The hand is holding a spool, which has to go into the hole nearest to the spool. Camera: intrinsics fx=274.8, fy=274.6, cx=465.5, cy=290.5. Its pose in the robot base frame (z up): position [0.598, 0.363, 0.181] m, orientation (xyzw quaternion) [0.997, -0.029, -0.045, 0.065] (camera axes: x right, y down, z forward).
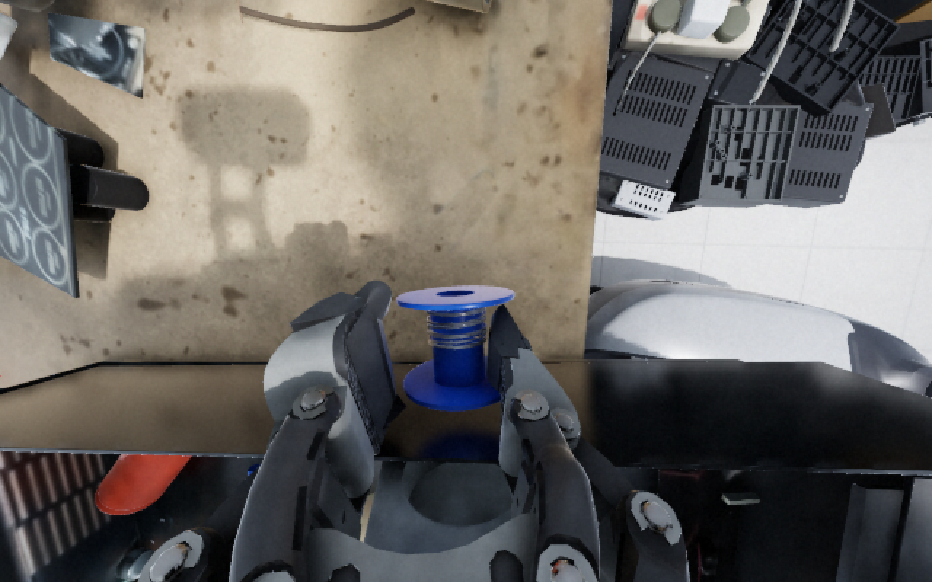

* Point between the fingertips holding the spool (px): (443, 322)
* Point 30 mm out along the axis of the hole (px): (461, 399)
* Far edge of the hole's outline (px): (462, 429)

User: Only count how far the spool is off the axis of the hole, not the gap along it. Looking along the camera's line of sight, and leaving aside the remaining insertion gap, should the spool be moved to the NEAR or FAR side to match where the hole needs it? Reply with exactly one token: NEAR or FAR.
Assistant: NEAR

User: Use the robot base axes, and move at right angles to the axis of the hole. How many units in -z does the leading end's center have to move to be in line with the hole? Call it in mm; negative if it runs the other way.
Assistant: -9
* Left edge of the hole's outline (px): (403, 471)
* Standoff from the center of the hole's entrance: 34 mm

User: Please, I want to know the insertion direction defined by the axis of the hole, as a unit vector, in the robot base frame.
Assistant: [-0.02, -1.00, 0.00]
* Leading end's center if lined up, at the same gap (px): (460, 389)
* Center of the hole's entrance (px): (464, 467)
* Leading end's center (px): (460, 379)

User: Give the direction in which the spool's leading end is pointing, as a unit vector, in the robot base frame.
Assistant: [-0.02, -1.00, -0.02]
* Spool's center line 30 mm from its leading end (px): (456, 312)
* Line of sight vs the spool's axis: 63.9°
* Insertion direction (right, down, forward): [0.04, 0.99, 0.13]
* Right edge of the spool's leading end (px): (514, 376)
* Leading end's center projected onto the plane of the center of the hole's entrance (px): (463, 451)
